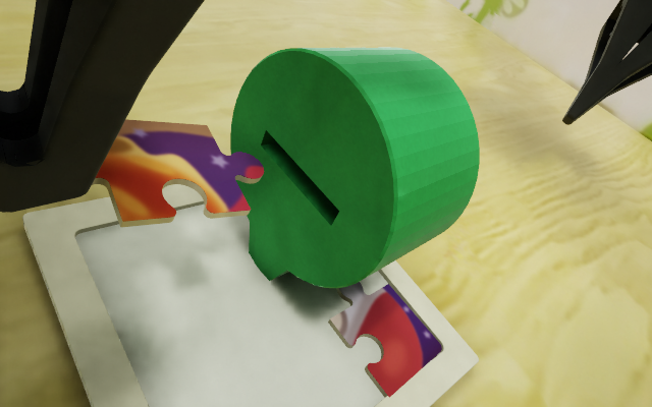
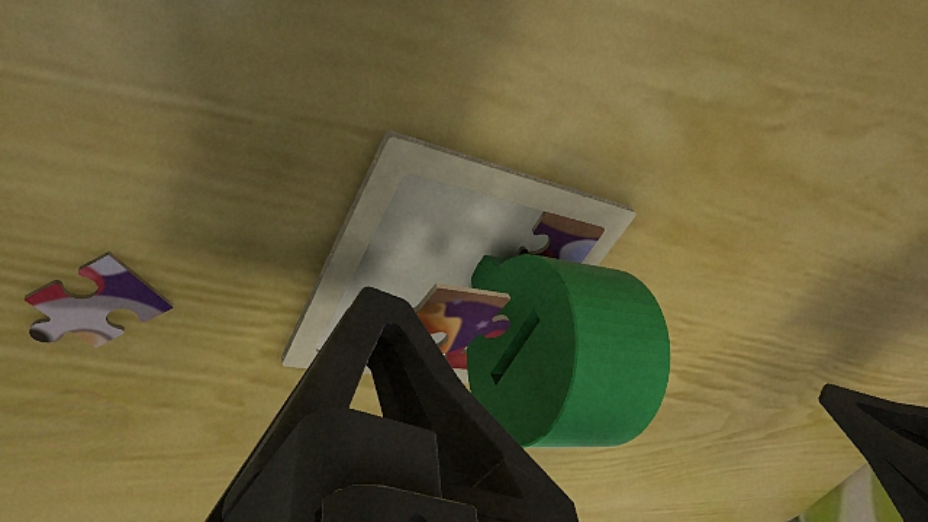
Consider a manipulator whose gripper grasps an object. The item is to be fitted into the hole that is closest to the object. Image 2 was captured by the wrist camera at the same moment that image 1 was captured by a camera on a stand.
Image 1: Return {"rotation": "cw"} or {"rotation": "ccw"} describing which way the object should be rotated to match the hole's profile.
{"rotation": "ccw"}

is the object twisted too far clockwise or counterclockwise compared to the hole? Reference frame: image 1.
clockwise

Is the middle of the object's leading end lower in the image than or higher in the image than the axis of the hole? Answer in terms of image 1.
higher

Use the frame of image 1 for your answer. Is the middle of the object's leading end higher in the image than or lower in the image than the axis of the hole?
higher

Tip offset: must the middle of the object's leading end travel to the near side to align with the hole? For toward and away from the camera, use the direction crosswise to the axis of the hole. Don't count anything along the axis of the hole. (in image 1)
yes

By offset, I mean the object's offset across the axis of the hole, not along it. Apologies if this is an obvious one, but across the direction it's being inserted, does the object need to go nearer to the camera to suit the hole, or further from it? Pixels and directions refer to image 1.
nearer

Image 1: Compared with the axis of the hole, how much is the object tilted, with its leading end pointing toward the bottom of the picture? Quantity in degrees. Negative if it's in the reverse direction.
11

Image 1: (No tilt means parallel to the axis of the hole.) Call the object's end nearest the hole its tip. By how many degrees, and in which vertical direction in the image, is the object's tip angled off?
11° down

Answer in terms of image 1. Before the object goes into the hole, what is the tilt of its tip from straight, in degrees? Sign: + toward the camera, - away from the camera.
-2°

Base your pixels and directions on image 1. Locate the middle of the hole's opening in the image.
[297, 176]

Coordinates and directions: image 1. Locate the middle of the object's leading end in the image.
[260, 167]

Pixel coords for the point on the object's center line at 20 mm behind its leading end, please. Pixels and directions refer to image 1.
[191, 167]

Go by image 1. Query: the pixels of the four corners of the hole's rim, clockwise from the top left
[266, 129], [339, 211], [331, 225], [260, 145]

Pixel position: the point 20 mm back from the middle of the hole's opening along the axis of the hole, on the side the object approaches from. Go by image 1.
[235, 193]

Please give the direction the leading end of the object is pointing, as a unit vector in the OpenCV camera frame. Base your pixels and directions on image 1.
[0.72, -0.06, 0.69]

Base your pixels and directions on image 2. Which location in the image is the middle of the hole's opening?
[514, 348]

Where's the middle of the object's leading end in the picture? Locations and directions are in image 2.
[506, 327]

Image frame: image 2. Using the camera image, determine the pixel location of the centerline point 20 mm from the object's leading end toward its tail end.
[461, 323]

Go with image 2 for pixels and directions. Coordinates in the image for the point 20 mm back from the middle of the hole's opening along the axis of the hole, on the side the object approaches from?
[464, 344]

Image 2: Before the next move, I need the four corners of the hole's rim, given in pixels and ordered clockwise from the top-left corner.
[533, 308], [540, 320], [495, 386], [490, 373]

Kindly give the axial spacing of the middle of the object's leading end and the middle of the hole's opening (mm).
6.6

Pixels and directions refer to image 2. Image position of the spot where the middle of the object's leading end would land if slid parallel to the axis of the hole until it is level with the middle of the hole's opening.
[522, 329]

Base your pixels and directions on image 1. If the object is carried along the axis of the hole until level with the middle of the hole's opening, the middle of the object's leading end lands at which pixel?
[279, 162]
